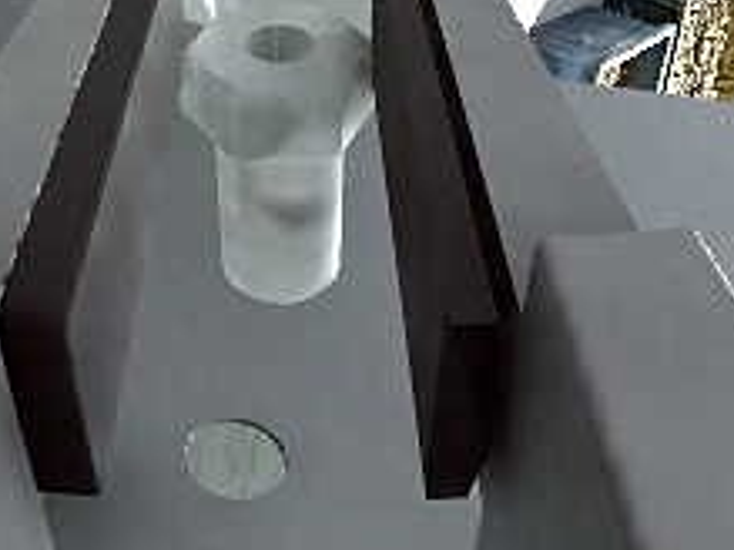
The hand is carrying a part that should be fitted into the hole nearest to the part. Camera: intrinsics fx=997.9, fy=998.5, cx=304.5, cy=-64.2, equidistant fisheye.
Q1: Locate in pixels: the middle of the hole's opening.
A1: (235, 458)
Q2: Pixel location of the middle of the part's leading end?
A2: (281, 266)
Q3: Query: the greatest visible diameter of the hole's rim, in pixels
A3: 103
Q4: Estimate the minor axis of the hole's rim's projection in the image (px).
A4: 80
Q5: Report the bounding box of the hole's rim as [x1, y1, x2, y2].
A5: [184, 418, 286, 500]
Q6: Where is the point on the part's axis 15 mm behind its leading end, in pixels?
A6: (279, 142)
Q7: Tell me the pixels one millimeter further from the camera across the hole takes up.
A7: 7.1
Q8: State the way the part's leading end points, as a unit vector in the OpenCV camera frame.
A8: [-0.01, 0.90, 0.44]
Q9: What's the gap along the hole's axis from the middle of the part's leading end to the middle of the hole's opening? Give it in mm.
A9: 28 mm
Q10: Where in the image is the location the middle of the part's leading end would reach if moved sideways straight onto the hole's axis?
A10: (278, 292)
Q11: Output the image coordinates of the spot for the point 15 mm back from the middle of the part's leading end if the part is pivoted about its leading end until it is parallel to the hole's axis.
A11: (310, 144)
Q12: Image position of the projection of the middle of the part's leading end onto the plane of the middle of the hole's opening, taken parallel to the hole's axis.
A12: (238, 433)
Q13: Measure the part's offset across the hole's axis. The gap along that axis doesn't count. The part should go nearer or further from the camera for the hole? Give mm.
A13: Nearer, 3 mm.
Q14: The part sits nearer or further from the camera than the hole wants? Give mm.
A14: Further, 3 mm.
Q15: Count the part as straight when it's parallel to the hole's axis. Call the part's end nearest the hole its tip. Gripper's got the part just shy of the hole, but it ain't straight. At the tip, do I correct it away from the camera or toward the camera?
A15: Toward
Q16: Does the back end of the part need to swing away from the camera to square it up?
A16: Yes
